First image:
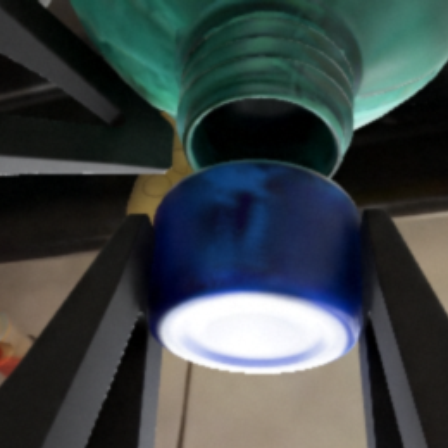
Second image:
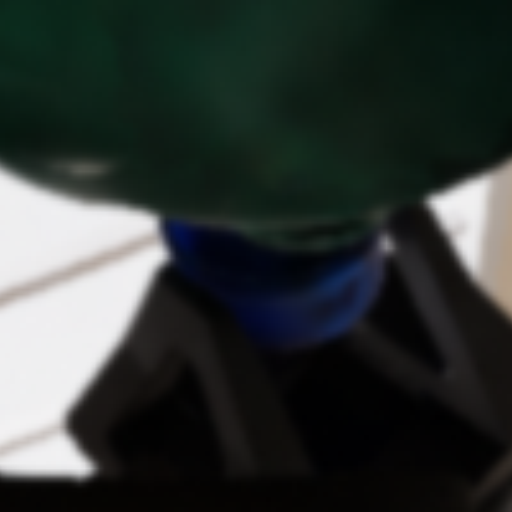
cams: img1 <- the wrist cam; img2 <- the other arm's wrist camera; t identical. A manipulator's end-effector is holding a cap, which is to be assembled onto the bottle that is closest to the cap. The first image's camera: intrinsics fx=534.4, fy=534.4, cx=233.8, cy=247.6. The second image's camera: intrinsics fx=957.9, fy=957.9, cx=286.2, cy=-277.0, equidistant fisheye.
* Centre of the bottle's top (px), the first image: (262, 154)
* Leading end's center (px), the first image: (257, 228)
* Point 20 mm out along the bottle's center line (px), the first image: (255, 256)
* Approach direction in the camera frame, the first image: [0.08, -0.85, 0.52]
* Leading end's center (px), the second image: (270, 195)
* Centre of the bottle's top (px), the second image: (306, 175)
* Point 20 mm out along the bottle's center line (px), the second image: (312, 258)
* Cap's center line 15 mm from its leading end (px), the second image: (280, 253)
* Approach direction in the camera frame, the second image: [-0.06, -0.92, -0.38]
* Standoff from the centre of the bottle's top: 10 mm
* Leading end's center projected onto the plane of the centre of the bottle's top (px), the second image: (265, 151)
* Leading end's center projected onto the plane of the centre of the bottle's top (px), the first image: (260, 182)
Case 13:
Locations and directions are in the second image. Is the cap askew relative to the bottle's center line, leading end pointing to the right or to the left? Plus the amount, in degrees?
2 degrees left
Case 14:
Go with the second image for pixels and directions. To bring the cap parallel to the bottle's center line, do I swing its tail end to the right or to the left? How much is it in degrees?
2 degrees left
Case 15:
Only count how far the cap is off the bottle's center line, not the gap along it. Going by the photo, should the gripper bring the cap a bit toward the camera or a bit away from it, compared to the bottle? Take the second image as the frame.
A bit toward the camera, 5 mm.
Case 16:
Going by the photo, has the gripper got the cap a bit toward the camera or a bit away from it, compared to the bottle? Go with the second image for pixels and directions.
A bit away from the camera, 5 mm.
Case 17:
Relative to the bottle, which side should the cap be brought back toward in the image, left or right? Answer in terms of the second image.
Right
